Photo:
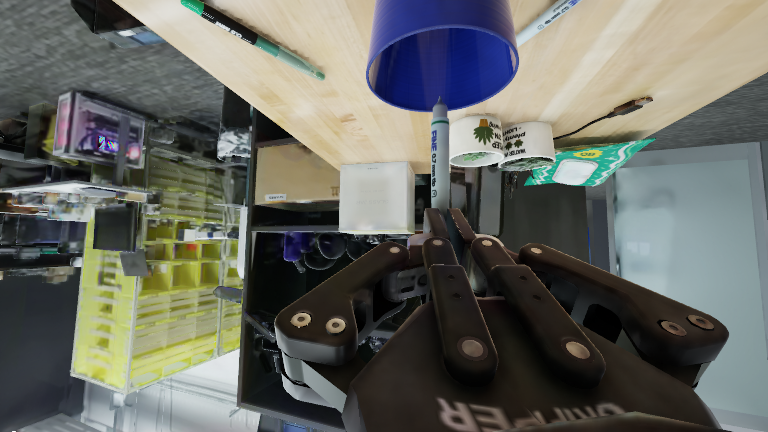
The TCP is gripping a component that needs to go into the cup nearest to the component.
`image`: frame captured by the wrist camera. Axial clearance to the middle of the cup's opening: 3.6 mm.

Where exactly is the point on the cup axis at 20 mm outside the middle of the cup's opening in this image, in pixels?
(439, 114)
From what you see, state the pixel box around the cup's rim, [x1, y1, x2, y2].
[368, 28, 515, 111]
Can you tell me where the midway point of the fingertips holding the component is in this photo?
(440, 223)
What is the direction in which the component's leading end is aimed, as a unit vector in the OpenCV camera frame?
[0.02, -0.99, 0.10]
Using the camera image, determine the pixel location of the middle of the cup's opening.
(438, 79)
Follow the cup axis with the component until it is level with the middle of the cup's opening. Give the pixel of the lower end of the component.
(440, 90)
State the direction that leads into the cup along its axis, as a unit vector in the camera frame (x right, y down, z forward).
[0.01, -0.99, 0.10]
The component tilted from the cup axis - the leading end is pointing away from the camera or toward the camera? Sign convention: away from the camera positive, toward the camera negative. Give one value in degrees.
0
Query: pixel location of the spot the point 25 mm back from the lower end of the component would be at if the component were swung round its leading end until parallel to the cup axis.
(440, 136)
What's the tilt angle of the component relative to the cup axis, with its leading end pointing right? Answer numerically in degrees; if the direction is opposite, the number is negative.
0
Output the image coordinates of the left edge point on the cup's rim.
(370, 86)
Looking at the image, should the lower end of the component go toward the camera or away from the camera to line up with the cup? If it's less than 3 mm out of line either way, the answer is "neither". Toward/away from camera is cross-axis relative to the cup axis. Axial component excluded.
toward
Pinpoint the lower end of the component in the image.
(440, 96)
